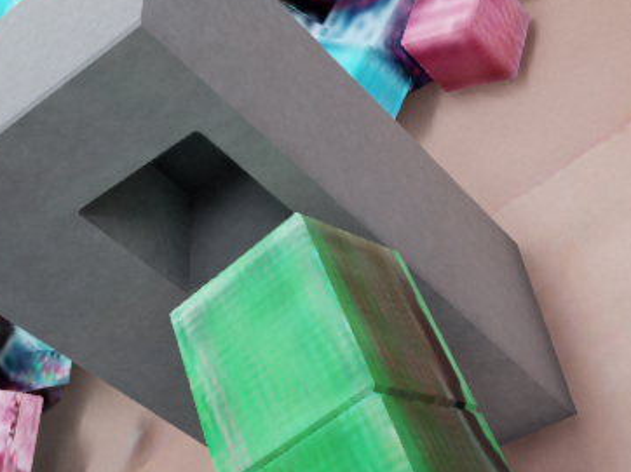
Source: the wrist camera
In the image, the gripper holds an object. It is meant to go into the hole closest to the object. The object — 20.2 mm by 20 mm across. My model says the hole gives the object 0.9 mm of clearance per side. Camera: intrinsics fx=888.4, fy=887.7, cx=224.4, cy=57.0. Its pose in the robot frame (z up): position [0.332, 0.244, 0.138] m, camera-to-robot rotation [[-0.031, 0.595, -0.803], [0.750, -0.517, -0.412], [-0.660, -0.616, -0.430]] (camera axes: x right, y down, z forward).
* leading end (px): (286, 280)
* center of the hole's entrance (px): (190, 217)
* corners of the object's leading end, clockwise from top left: (166, 313), (295, 208), (399, 249), (278, 339)
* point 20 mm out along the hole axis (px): (184, 341)
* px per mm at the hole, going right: 7.4
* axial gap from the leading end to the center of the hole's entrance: 17 mm
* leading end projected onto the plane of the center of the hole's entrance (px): (279, 181)
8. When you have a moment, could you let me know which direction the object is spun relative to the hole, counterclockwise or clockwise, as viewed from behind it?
Counterclockwise
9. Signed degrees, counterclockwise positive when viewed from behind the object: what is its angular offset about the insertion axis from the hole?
+4.5
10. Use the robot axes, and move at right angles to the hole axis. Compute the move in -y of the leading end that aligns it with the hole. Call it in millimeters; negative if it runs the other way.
13
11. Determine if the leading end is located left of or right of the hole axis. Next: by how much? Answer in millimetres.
12 mm right
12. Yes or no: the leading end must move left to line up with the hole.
yes
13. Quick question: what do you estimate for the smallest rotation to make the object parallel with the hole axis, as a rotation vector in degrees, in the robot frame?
[1, -19, -6]
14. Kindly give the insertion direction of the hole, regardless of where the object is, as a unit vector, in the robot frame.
[-1.00, -0.04, 0.00]
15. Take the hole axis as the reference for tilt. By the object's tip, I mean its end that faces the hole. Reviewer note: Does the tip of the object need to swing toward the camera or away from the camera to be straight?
The tip needs to swing 10.8° away from the camera.
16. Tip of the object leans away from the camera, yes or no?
No
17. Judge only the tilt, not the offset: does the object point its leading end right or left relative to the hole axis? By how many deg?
17.3 degrees left
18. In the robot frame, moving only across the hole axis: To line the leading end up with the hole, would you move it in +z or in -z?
+z
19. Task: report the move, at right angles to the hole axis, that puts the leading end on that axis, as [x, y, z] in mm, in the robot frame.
[0.5, -13.1, 2.7]
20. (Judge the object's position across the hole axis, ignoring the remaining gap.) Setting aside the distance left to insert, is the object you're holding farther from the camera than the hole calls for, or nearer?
Nearer
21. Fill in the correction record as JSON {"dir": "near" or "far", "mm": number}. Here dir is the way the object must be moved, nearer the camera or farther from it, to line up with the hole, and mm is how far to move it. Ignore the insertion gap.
{"dir": "far", "mm": 7}
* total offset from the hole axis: 13 mm
